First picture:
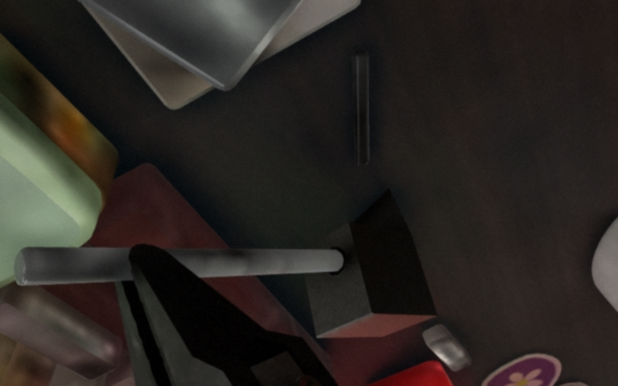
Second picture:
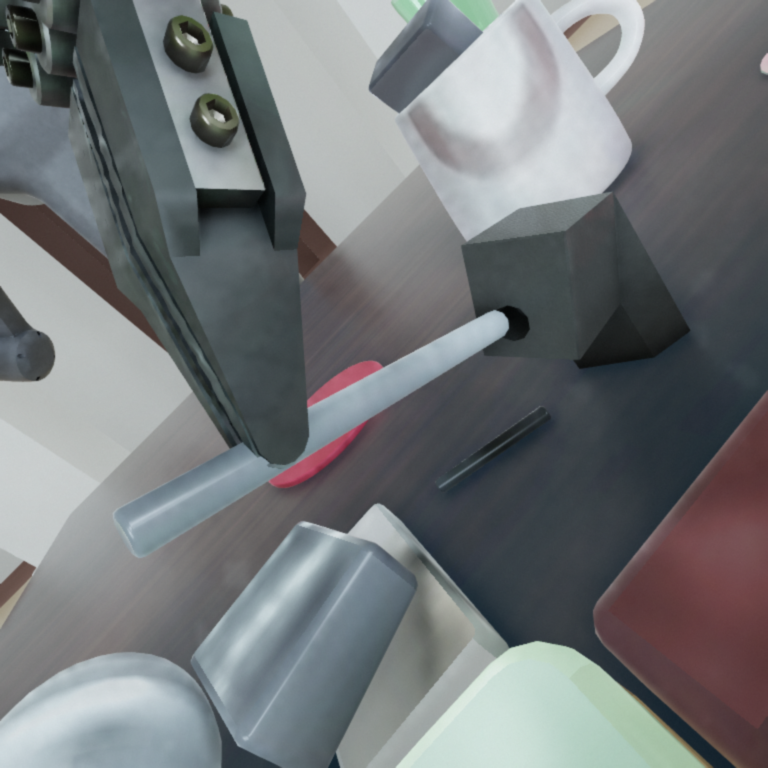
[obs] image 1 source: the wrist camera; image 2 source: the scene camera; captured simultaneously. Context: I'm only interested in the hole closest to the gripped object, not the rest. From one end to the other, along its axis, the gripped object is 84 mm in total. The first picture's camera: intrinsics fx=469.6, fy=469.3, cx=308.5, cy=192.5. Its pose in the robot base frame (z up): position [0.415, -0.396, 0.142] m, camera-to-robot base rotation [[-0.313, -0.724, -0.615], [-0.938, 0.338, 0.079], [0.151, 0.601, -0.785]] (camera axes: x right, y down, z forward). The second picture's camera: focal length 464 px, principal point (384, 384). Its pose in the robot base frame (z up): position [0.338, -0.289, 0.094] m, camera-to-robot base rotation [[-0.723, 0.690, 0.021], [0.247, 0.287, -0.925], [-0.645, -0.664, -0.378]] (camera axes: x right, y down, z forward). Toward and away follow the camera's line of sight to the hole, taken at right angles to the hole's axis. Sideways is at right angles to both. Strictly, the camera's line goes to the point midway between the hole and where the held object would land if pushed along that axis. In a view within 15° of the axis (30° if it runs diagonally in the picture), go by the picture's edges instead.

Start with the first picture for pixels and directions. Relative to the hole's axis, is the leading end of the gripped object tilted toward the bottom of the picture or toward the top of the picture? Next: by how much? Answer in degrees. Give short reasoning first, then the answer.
Leading end at (336, 260)
50 mm back along its center line: (194, 263)
If it were straight, that would be at (184, 240)
The difference has a component of 21.2 px toward the bottom of the picture
At about 4.51 px/mm, that's 21.2 / 4.51 = 4.7 mm
Its tail end leans asin(4.7 / 50) = 5° that way, so its leading end points toward the top of the picture
Answer: up, 5°

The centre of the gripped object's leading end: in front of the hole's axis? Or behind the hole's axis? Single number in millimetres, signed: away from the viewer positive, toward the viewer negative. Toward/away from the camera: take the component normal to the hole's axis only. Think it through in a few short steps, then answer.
The first picture: leading end at (336, 260), hole at (334, 260)
The second picture: leading end at (497, 323), hole at (510, 323)
Let g be the gap along the axis, d the offset away from the first picture's camera, and s the offset downward in the first picture
s ≈ 0.0 mm
In the first picture it looks -0.3 mm out along the axis: 0.7 g + 0.71 d = -0.3
In the second picture it looks -2.2 mm across the axis (down is positive): 0.93 d - 0.38 s = -2.2
Solving: g = 2.0 mm, d = -2.4 mm
Answer: -2.4

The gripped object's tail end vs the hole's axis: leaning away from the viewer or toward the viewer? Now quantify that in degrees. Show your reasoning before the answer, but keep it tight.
If it were straight, the gripped object would be seen about 44° from end-on
It's seen about 38° from end-on
Its tail end leans 44 - 38 = 6° toward the viewer, so its leading end points away from the viewer
Answer: toward, 6°
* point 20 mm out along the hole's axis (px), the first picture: (284, 253)
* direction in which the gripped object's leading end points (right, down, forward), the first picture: [0.67, 0.10, 0.74]
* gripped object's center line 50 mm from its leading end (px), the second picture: (340, 413)
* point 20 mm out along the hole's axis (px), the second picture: (469, 364)
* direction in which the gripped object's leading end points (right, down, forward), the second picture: [0.67, -0.38, 0.64]
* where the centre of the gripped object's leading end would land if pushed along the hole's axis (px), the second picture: (501, 319)
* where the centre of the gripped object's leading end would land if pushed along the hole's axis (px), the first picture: (340, 261)
